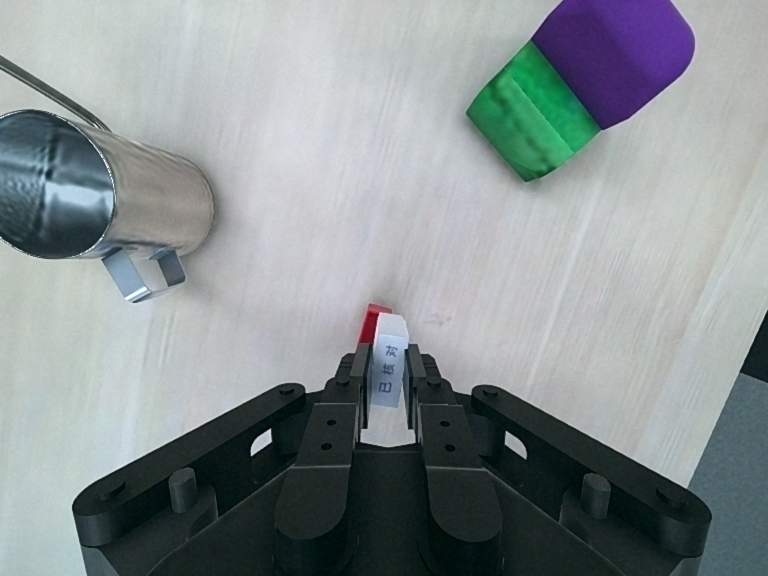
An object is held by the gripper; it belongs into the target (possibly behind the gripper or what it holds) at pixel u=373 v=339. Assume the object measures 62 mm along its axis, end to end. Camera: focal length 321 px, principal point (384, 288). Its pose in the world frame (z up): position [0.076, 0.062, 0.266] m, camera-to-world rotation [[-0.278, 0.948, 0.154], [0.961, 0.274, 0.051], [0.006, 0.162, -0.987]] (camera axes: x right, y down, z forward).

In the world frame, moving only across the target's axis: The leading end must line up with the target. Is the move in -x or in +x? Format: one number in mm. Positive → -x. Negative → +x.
-3
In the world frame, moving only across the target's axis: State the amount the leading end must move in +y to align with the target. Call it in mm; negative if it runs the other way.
-8
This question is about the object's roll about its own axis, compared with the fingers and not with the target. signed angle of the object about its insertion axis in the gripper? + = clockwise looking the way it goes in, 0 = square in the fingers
+8.8°
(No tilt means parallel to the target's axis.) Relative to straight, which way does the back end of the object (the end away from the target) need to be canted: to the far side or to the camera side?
Far side
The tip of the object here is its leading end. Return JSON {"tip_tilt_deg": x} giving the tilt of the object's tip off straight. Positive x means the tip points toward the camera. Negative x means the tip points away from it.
{"tip_tilt_deg": -5.3}
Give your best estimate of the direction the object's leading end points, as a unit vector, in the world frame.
[0.09, 0.03, -1.00]
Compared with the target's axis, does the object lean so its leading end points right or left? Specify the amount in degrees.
0.5 degrees right
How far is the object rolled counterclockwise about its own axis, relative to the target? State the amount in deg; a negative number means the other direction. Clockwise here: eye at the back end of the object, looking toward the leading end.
7.0
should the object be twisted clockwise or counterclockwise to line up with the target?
clockwise
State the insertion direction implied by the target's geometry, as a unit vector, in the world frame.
[0.00, 0.00, -1.00]
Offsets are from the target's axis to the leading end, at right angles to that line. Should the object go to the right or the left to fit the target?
It should go to the left.
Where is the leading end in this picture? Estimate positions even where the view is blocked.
(386, 339)
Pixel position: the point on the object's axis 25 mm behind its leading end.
(387, 350)
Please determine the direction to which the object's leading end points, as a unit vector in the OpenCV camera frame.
[0.00, -0.07, 1.00]
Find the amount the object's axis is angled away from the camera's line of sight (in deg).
13.2
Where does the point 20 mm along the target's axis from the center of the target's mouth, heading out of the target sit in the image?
(372, 350)
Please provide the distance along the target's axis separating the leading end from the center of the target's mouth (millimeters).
3
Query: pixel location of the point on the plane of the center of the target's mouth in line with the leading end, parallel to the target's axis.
(386, 338)
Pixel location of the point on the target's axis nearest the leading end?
(372, 340)
